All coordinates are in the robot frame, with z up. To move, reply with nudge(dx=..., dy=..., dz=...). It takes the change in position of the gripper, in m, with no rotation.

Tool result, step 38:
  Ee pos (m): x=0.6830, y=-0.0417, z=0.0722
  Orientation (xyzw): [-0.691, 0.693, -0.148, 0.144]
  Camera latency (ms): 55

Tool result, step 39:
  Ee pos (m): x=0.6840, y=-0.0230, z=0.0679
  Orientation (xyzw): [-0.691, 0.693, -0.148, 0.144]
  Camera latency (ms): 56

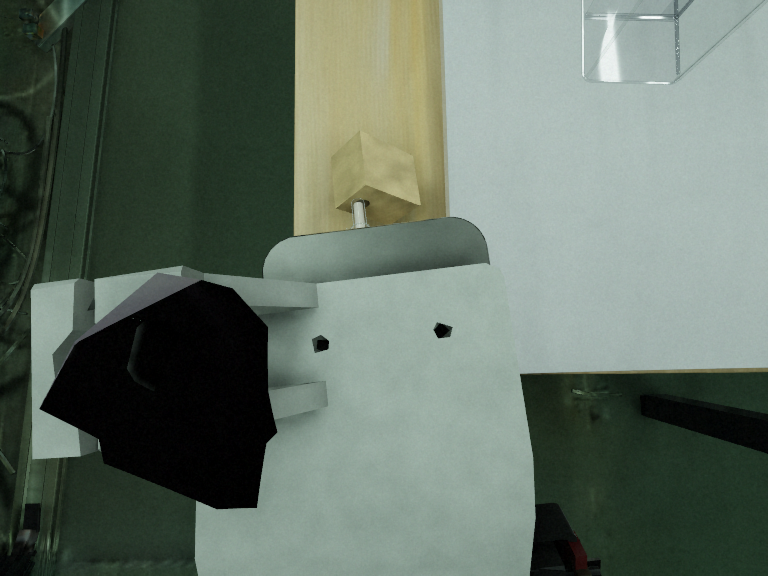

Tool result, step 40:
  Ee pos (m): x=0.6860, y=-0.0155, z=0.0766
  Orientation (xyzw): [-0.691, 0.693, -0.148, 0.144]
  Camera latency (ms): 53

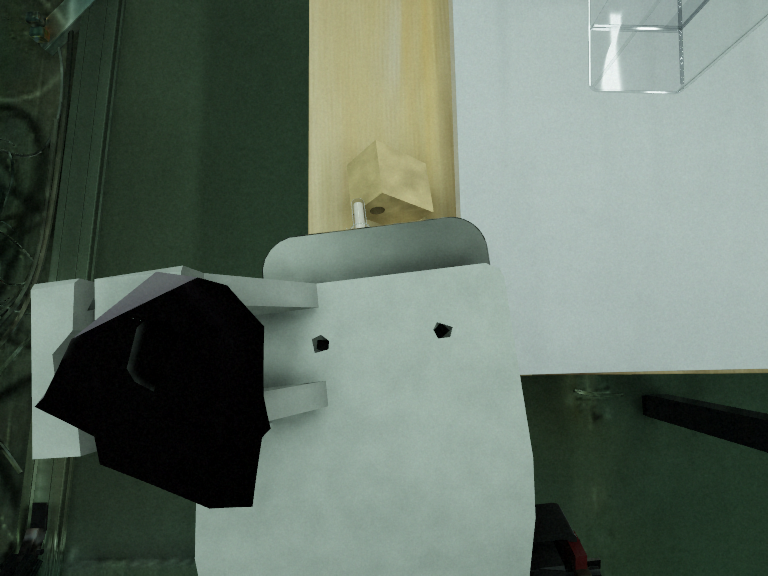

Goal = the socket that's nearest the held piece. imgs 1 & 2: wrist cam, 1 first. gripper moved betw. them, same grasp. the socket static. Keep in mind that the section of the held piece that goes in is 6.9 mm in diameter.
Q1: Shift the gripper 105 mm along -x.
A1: nudge(dx=-0.1050, dy=0.0000, dz=0.0000)

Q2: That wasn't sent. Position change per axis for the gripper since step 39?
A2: x=0.0020, y=0.0075, z=0.0087
